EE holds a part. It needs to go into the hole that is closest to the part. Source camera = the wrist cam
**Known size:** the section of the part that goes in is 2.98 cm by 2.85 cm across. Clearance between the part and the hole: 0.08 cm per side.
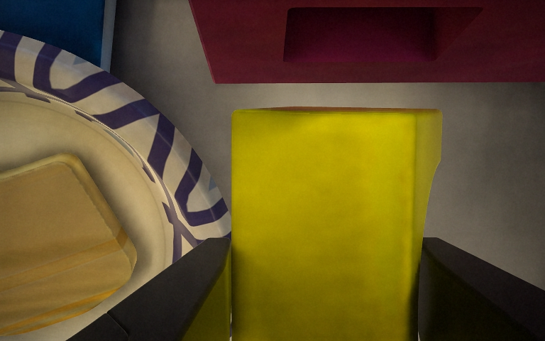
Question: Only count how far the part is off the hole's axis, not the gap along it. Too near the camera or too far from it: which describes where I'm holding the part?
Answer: Too near the camera.

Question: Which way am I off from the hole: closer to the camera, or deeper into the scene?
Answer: Closer to the camera.

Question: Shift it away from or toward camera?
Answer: Away

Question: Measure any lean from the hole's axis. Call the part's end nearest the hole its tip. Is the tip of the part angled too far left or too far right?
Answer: Too far right

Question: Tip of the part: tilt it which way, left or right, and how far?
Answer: 3° to the left

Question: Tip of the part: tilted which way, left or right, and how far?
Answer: 3° to the right

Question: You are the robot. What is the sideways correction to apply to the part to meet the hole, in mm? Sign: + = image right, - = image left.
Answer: +5.1 mm

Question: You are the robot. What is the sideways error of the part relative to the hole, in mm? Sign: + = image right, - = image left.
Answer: -5.1 mm

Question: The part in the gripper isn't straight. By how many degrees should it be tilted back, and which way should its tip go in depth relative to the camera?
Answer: 14°, tip away from the camera

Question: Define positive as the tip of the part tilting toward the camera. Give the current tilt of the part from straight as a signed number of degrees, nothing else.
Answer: 14

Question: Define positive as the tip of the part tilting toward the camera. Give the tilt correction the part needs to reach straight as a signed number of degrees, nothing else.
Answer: -14
